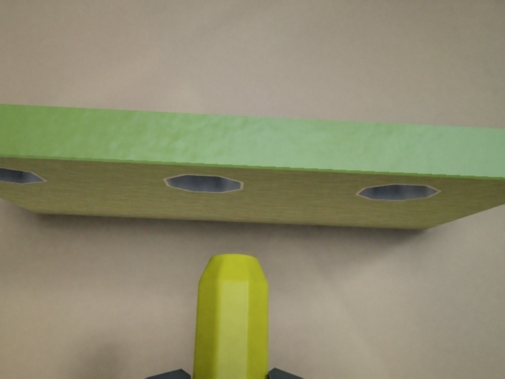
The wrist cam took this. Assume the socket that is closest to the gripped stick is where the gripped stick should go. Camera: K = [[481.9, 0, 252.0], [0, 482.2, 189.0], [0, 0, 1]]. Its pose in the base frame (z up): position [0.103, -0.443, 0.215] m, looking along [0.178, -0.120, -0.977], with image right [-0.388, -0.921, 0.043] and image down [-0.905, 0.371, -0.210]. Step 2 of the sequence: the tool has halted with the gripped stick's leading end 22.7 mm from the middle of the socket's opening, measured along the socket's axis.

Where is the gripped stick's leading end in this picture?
(234, 259)
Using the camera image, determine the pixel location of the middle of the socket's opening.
(204, 184)
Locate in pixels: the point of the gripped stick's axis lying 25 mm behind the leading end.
(230, 362)
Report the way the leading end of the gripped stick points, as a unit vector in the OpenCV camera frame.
[0.02, -0.93, 0.37]
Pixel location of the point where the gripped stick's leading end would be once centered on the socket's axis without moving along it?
(199, 261)
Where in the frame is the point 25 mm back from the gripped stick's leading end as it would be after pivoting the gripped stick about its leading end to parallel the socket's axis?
(229, 361)
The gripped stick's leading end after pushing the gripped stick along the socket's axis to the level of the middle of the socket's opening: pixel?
(237, 173)
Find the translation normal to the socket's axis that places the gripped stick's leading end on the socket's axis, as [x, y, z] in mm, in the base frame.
[4.1, 8.9, -15.0]
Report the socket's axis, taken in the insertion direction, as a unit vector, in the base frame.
[0.91, -0.42, 0.00]
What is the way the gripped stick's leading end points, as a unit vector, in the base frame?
[0.90, -0.41, -0.17]
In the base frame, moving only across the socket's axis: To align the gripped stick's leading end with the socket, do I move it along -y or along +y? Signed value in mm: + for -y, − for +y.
-8.9
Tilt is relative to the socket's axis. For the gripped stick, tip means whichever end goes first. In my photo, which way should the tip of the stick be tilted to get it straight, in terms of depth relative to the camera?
Toward the camera
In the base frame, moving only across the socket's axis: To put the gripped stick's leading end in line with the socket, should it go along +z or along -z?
-z
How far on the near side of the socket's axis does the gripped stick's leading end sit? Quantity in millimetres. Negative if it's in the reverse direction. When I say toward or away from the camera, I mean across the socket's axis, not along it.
15.3
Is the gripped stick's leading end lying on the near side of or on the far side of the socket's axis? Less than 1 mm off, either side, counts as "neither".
near side
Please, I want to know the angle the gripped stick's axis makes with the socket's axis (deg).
10°
